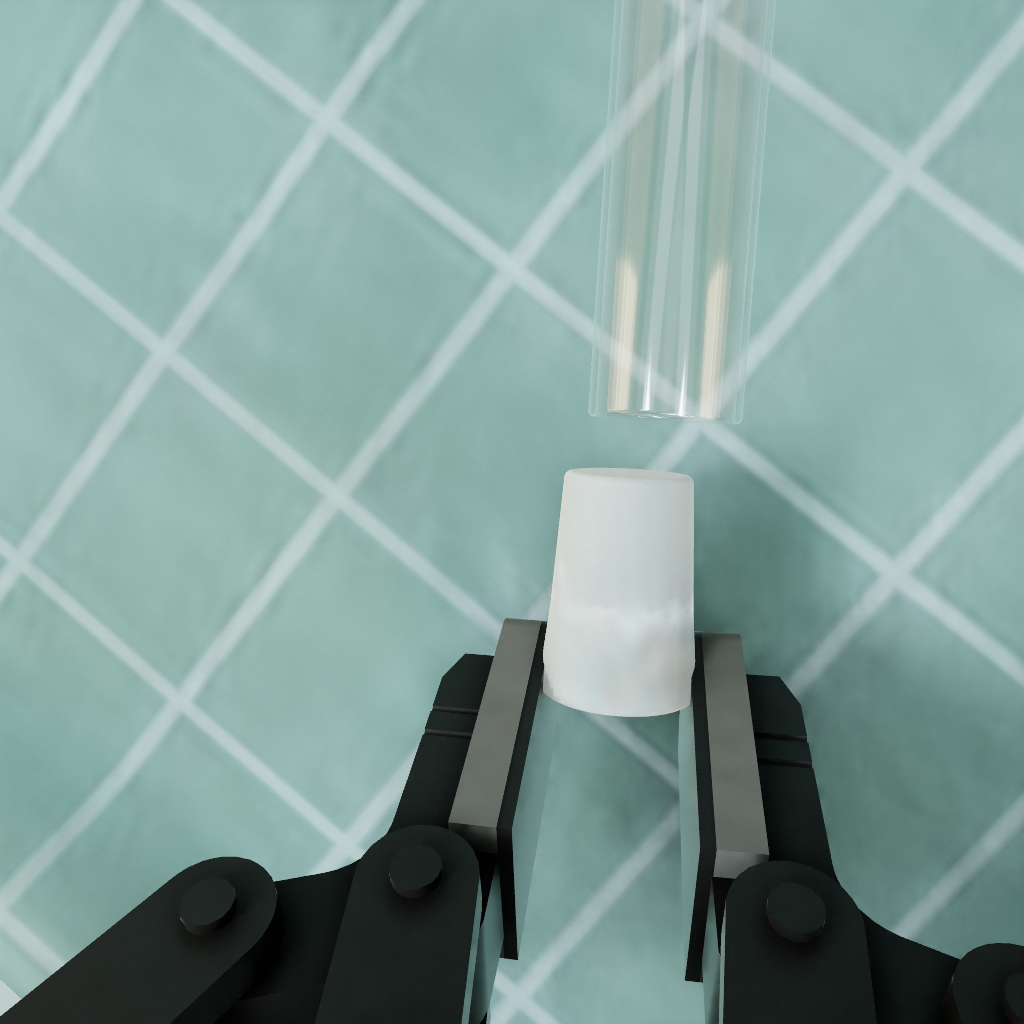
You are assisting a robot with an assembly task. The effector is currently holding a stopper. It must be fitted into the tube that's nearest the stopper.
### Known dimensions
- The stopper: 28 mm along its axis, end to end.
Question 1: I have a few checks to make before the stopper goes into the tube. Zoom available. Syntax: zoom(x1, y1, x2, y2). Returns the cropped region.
zoom(400, 280, 890, 770)
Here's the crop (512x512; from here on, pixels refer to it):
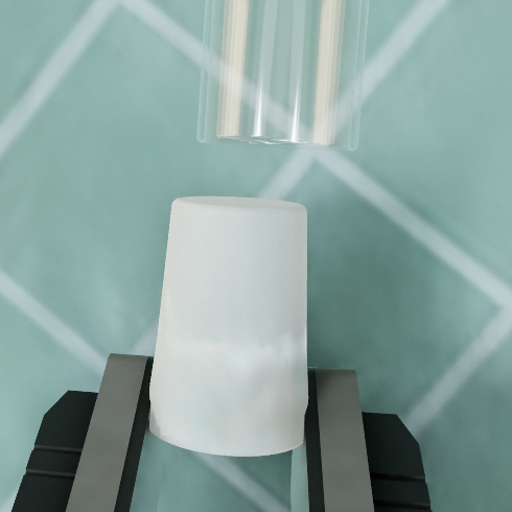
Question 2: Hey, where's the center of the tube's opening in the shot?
(275, 145)
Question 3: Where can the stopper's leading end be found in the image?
(239, 201)
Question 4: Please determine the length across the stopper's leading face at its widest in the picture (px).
136 px
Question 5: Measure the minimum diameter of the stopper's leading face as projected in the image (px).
10 px
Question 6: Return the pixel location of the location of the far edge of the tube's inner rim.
(274, 146)
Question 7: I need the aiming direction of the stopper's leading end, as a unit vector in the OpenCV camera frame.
[0.04, -0.99, -0.13]
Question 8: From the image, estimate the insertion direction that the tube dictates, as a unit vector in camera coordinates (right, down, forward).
[0.06, -0.99, -0.09]
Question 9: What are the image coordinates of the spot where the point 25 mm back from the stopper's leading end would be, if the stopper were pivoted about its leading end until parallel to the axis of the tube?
(225, 407)
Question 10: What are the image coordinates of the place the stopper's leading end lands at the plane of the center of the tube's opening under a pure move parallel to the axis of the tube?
(243, 142)
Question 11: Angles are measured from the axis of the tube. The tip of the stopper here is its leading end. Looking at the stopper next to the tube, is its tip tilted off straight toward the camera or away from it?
Its tip is tilted off toward the camera.
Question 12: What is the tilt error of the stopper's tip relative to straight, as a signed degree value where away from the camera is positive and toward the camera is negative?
-2°
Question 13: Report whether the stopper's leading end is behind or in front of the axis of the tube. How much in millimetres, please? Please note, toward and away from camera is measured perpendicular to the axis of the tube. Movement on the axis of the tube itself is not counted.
Unclear from this view: somewhere between 16.0 mm in front and 4.0 mm behind. I'd look again from closer, or from another side.
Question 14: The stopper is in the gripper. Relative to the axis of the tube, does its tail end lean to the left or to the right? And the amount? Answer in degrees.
right, 1°
